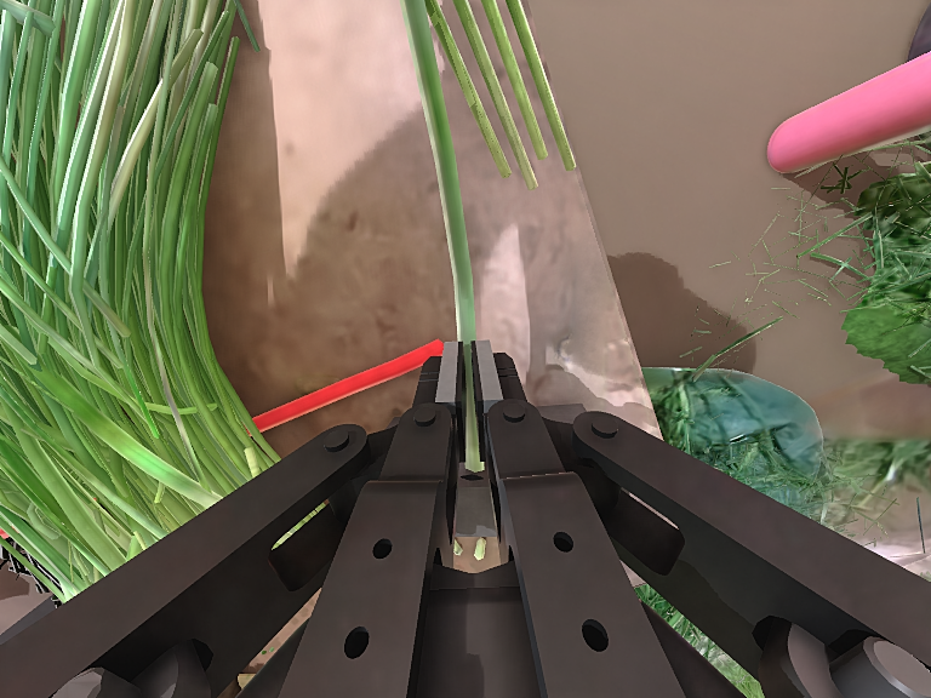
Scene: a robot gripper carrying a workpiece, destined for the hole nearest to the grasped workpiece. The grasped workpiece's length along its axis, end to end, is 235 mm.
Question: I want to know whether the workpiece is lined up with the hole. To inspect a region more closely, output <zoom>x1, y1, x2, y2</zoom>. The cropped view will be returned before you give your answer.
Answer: <zoom>410, 380, 540, 510</zoom>
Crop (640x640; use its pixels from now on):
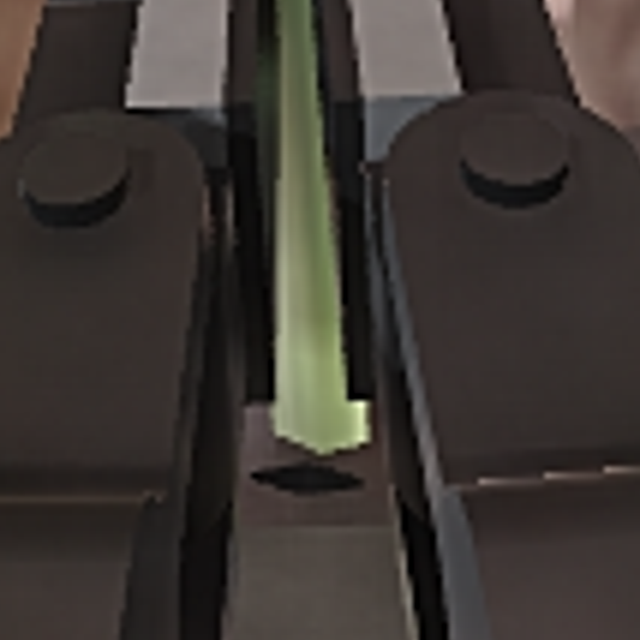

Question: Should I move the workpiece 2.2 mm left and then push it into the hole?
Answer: Yes. It's already straight, so go ahead.

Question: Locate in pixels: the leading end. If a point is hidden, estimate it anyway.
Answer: (329, 454)

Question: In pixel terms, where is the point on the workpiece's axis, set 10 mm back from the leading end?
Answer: (311, 351)

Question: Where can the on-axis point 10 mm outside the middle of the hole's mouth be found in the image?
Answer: (290, 376)

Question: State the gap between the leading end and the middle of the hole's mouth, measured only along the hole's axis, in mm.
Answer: 1.8

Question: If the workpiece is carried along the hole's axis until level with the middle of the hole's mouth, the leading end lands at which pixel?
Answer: (331, 471)

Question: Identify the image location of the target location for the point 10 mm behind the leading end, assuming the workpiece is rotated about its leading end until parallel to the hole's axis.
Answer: (313, 351)
